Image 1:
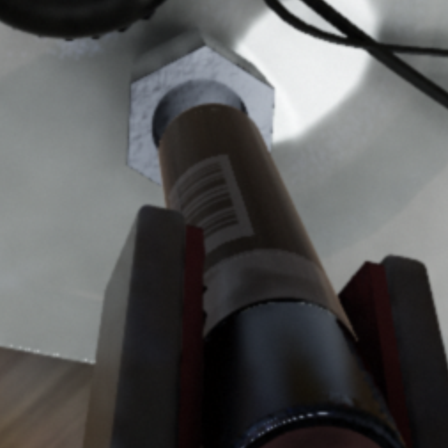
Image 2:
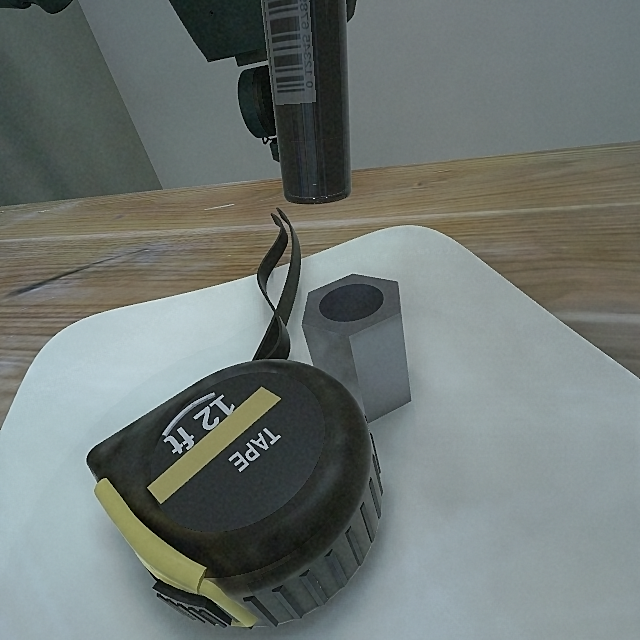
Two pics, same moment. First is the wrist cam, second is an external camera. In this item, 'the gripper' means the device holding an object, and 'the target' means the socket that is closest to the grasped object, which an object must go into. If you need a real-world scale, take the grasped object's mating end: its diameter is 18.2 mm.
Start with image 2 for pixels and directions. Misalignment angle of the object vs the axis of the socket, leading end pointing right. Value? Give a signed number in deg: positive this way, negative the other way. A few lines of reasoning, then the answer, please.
Leading end at (318, 197)
30 mm back along its center line: (308, 66)
If it were straight, that would be at (290, 70)
The difference has a component of 18.1 px right
At about 4.37 px/mm, that's 18.1 / 4.37 = 4.1 mm
Its back end leans asin(4.1 / 30) = 8° that way, so its leading end points left
So: -8
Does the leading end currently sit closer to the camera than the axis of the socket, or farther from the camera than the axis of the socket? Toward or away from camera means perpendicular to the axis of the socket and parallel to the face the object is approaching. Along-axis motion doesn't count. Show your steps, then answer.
Image 2: leading end at (318, 197), socket at (350, 301)
Image 1: leading end at (210, 150), socket at (201, 127)
Let g be the gap along the axis, d the offset away from image 2's camera, and s the offset to the right in image 2
s ≈ -3.3 mm
In image 2 it looks 29.1 mm out along the axis: 0.83 g + 0.56 d + 0.01 s = 29.1
In image 1 it looks 0.5 mm across the axis (right is positive): 0.77 d - 0.63 s = 0.5
Solving: g = 36.5 mm, d = -2.1 mm
So: closer
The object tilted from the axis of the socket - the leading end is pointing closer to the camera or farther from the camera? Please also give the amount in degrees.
7 degrees closer
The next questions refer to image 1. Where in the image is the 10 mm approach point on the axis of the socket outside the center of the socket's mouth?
(203, 138)
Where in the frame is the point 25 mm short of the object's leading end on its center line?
(230, 219)
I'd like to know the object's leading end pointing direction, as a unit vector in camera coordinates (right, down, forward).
[-0.10, -0.33, 0.94]
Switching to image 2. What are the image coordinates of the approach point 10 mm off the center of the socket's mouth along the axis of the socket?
(345, 275)
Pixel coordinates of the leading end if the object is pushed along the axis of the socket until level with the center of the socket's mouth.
(341, 307)
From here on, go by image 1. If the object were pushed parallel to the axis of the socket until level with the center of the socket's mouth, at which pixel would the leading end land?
(198, 110)
